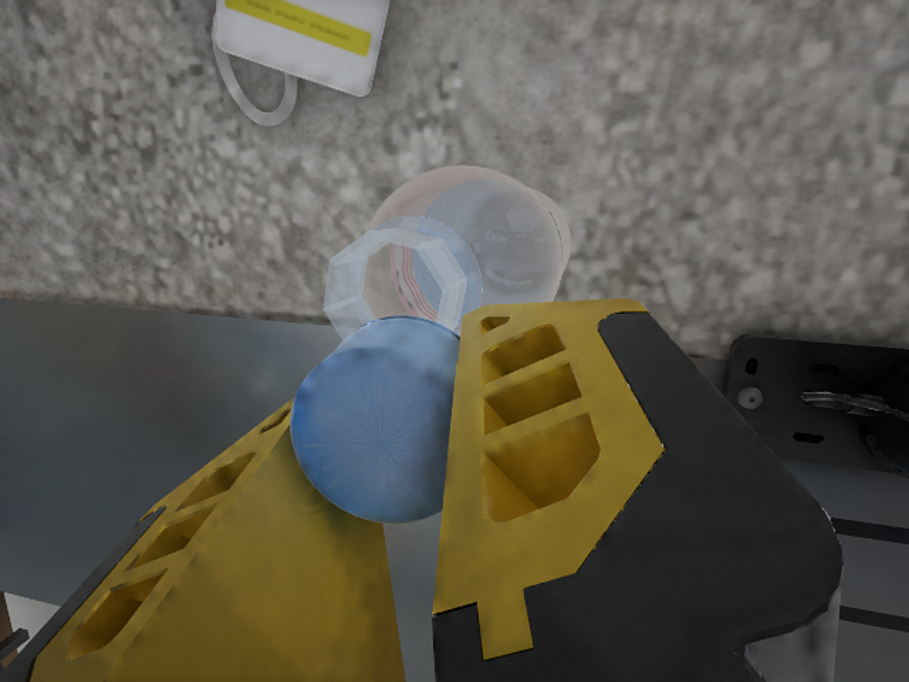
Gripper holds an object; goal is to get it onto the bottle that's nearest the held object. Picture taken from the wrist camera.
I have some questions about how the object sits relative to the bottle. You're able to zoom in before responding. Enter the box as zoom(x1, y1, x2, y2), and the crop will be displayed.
zoom(160, 60, 620, 520)
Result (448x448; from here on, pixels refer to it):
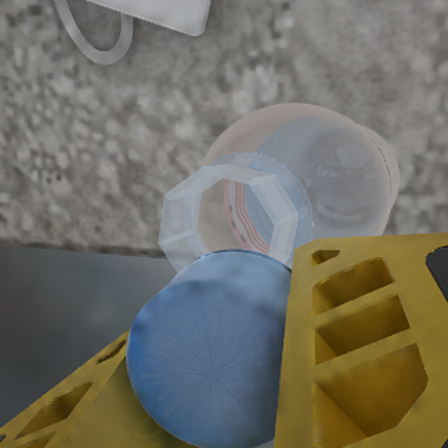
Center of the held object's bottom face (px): [242, 327]
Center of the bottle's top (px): [217, 234]
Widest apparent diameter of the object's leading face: 164 px
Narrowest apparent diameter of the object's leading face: 146 px
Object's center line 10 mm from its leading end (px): [228, 349]
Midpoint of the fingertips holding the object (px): [238, 297]
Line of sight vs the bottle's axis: 24°
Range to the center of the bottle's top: 9.6 cm
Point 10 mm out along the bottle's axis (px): [197, 243]
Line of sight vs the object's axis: 28°
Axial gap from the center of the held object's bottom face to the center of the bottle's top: 4.1 mm
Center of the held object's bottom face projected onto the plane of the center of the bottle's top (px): [248, 320]
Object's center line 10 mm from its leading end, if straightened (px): [224, 346]
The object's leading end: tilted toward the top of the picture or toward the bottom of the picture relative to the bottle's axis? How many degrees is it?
3° up
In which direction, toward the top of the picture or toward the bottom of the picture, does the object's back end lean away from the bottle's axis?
Down
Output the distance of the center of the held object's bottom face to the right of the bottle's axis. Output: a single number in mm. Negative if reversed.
+6.1
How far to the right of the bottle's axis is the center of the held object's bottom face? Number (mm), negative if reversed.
+6.1
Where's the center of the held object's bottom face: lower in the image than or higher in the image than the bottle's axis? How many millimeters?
17.6 mm lower
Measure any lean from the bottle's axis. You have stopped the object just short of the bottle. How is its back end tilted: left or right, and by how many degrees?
Right, 4°
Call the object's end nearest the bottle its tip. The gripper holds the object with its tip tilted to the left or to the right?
The tip is tilted to the left.
